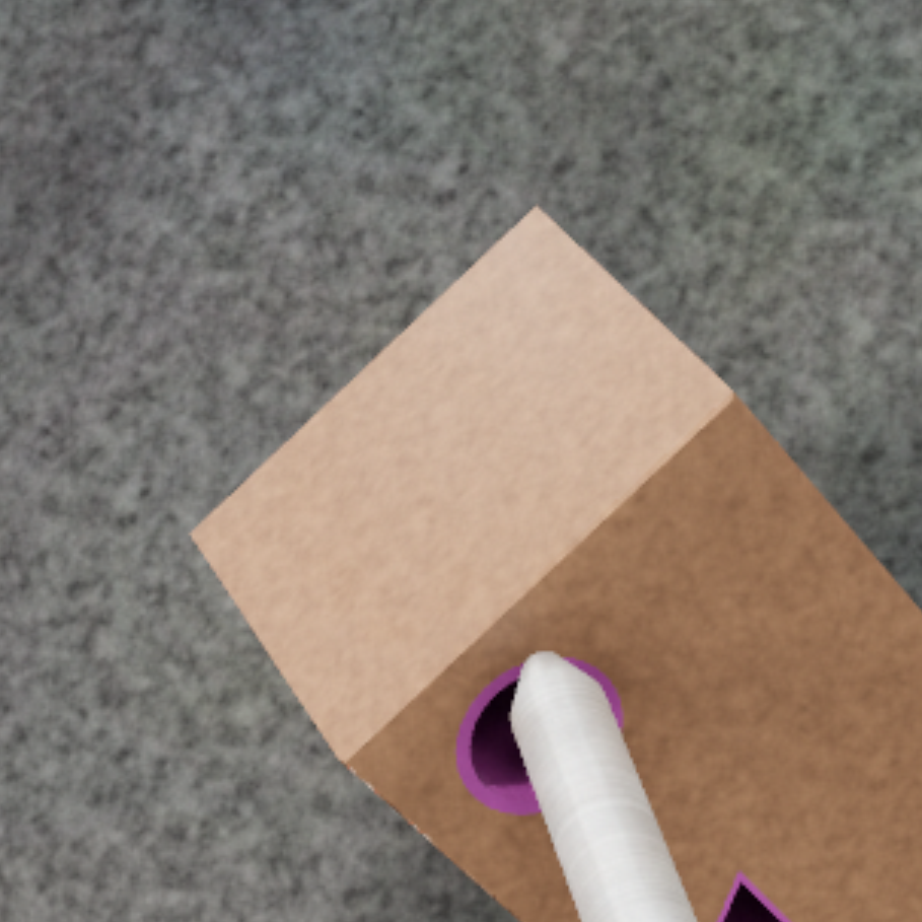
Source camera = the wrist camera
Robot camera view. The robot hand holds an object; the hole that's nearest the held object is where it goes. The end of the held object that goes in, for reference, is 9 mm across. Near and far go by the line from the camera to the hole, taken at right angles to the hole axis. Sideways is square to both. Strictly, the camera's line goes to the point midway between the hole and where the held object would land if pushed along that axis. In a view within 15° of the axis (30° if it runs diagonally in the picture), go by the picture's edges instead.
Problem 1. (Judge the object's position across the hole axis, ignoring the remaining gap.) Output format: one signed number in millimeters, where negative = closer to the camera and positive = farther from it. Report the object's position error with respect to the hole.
-7.7
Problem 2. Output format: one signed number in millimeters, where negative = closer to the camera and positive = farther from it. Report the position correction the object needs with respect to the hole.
7.7
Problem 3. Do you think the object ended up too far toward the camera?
Yes
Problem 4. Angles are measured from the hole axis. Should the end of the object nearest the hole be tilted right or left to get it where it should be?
left
